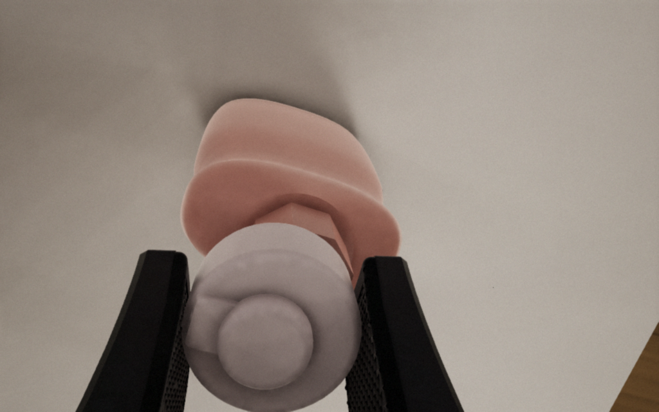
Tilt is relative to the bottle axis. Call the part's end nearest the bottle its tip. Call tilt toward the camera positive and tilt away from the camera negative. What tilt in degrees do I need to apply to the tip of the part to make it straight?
+3.1°
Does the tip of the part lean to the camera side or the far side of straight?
It leans to the far side, by 3.1°.
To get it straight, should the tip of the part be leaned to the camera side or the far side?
Lean it 3.1° to the camera side.
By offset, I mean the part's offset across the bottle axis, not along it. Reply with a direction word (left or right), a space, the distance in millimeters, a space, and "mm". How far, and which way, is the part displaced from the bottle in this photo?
left 4.3 mm
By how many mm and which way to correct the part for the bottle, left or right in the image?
4.3 mm right
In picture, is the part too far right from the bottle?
No
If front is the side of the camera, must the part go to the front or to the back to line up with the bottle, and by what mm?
To the back, 2.6 mm.
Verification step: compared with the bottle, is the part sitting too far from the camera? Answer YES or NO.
NO
